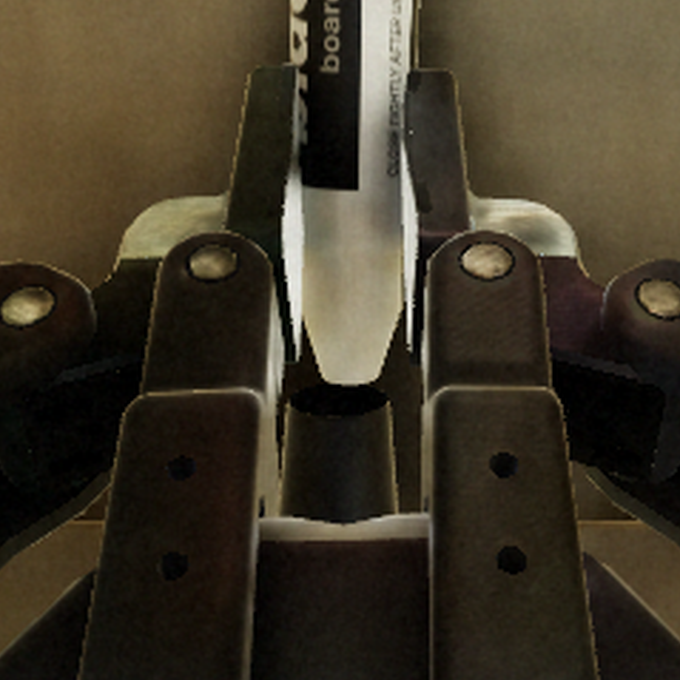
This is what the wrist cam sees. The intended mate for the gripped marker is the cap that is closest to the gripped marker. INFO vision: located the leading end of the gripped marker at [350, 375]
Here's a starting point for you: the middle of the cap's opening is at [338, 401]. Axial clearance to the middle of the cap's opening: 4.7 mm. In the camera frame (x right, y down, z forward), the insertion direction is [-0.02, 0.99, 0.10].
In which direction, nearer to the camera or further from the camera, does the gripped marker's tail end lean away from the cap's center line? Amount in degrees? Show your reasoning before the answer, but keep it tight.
If it were straight, the gripped marker would be seen about 72° from end-on
It's seen about 71° from end-on
Its tail end leans 72 - 71 = 1° nearer to the camera, so its leading end points further from the camera
=> 1 degree nearer

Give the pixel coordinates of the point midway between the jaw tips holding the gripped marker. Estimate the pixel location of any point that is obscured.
[352, 122]

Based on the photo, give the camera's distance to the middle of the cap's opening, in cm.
17.8 cm

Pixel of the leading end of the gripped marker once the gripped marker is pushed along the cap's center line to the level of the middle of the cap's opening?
[350, 406]

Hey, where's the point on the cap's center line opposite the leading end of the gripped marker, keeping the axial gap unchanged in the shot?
[338, 370]
